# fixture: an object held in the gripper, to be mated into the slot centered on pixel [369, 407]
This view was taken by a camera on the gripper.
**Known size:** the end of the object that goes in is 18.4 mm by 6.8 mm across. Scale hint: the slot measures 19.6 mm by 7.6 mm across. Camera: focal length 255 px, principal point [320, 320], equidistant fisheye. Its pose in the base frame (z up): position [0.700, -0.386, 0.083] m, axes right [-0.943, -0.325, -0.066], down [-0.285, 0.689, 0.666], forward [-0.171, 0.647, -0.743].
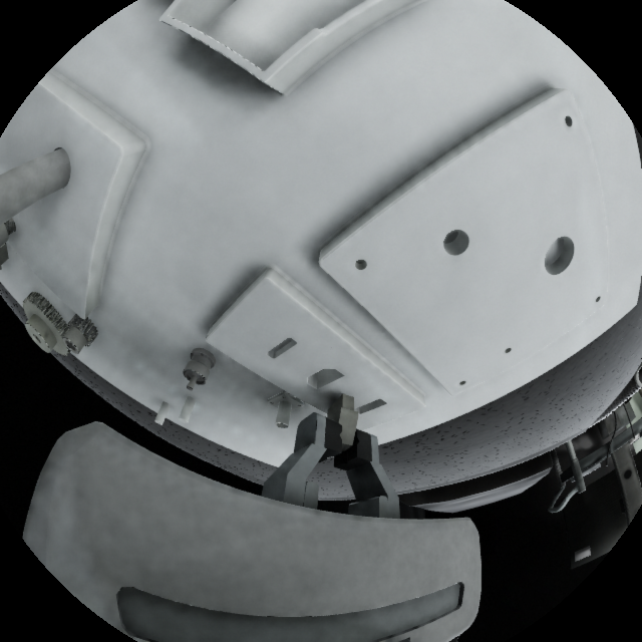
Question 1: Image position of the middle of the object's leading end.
[340, 403]

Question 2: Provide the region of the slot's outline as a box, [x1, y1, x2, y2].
[352, 398, 387, 414]

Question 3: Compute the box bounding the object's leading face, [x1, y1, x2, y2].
[327, 393, 354, 413]

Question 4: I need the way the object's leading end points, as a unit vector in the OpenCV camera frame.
[0.07, -0.62, 0.78]

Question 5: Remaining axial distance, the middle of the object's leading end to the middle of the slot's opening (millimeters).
2.1 mm

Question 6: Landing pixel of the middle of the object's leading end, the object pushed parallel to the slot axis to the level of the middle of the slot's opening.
[340, 400]

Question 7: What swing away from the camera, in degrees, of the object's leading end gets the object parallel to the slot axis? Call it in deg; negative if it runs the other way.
-3

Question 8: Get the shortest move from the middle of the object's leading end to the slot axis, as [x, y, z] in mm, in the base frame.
[-18.1, 0.5, 0.0]

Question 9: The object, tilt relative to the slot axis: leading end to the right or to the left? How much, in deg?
0°

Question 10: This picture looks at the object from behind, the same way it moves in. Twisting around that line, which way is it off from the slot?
Counterclockwise.

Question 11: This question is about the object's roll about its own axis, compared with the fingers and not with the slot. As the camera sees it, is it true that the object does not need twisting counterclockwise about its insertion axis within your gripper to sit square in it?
Yes

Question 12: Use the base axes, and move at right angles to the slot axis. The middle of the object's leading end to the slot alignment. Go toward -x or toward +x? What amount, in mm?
18.1 mm -x

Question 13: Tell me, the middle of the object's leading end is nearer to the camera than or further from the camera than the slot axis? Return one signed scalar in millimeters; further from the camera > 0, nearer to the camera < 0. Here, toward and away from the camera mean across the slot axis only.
-8.3

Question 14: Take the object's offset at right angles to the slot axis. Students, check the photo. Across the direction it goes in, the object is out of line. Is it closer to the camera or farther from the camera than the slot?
Closer

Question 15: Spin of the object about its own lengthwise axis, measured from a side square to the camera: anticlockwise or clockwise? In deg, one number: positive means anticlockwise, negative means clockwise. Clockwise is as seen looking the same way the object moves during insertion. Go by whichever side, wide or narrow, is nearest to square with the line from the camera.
-26

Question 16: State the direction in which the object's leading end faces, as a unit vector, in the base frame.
[-0.02, 0.06, -1.00]
